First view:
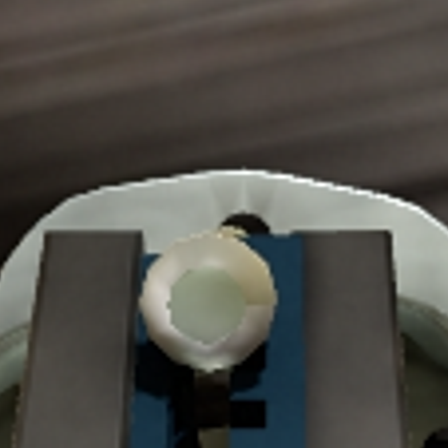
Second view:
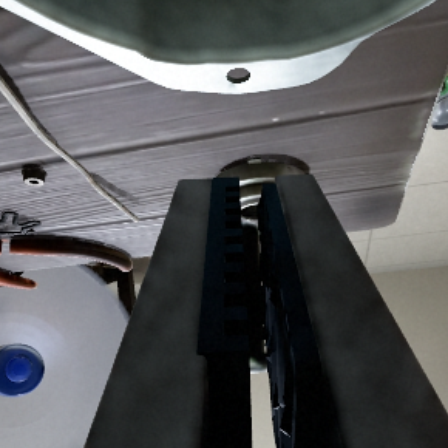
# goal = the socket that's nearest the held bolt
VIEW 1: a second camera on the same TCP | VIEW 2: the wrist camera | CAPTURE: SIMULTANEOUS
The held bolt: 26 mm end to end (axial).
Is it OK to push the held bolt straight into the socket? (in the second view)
Not yet. Swing the held bolt's back end 3° away from the camera, pivoting on its leading end. Then guide it straight in.
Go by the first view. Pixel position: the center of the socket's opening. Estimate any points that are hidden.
[244, 241]
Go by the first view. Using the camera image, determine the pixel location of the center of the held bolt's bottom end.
[226, 256]
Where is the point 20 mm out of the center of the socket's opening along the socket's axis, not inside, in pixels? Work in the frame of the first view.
[229, 250]
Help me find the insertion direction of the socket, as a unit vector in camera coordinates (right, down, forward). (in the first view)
[0.10, -0.01, 1.00]
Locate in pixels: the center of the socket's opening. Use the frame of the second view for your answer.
[238, 75]
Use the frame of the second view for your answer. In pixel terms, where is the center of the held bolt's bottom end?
[246, 224]
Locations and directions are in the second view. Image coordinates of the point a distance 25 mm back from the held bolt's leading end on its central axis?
[253, 365]
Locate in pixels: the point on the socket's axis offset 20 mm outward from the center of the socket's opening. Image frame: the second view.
[244, 173]
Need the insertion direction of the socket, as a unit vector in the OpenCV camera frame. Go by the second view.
[-0.06, -0.98, 0.19]
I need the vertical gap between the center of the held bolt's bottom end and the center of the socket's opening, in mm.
29.9 mm
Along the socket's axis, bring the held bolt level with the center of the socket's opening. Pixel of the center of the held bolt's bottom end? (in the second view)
[236, 75]
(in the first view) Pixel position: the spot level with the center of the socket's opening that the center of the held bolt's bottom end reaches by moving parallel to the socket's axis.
[248, 242]
